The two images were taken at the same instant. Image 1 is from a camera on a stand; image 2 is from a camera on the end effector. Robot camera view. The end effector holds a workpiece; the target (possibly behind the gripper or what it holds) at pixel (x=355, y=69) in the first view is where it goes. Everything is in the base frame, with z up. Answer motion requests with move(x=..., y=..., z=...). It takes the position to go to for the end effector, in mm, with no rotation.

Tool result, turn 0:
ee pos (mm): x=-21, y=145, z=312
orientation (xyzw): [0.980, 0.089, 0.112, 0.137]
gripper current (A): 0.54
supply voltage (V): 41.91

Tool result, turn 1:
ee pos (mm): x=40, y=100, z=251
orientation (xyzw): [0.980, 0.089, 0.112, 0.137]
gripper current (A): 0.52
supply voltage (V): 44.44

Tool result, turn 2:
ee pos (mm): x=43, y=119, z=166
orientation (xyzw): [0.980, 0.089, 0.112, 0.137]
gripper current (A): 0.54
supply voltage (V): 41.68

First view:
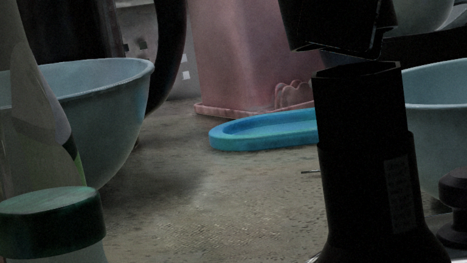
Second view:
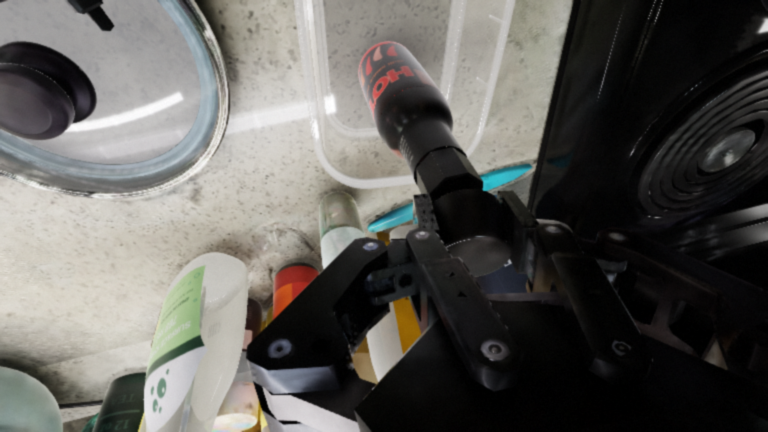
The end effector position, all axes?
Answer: x=43, y=119, z=166

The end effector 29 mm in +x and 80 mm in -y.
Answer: move(x=72, y=39, z=166)

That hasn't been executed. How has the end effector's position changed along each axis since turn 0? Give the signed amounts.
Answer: x=64, y=-26, z=-146
